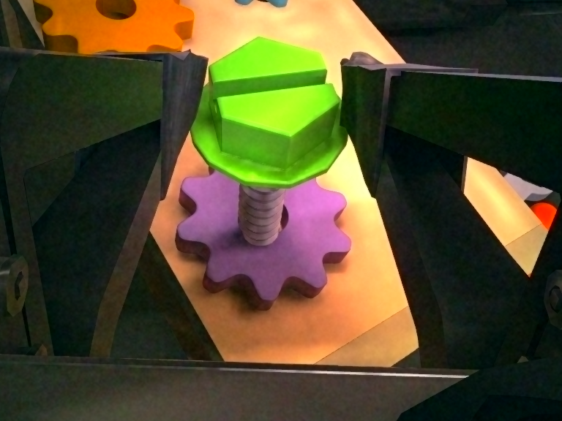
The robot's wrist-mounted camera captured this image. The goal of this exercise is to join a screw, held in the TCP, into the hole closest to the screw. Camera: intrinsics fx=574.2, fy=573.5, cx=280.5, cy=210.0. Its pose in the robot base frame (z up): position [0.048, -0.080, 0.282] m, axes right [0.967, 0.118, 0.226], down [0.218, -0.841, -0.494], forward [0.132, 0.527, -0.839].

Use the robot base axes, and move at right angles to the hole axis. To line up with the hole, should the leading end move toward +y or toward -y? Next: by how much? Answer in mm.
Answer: 7 mm +y

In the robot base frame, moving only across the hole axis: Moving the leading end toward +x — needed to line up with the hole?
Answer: Yes

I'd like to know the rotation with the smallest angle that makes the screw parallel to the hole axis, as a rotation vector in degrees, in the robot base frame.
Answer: [0, 8, 0]

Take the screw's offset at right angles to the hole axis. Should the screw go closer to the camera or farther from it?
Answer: Farther

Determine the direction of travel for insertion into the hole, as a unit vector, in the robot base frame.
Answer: [0.00, 0.00, -1.00]

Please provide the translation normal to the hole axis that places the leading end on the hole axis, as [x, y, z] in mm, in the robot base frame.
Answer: [1.5, 7.0, 0.0]

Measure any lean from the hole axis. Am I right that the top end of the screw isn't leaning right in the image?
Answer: Yes

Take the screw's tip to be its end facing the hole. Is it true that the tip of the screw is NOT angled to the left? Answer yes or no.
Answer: yes
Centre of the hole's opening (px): [266, 214]
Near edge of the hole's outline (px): [259, 232]
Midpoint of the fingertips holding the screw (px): [273, 72]
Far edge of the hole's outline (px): [274, 196]
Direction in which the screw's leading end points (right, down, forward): [-0.09, 0.52, 0.85]
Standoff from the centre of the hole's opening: 2 mm
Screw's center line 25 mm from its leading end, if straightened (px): [279, 183]
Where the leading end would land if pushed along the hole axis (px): [258, 233]
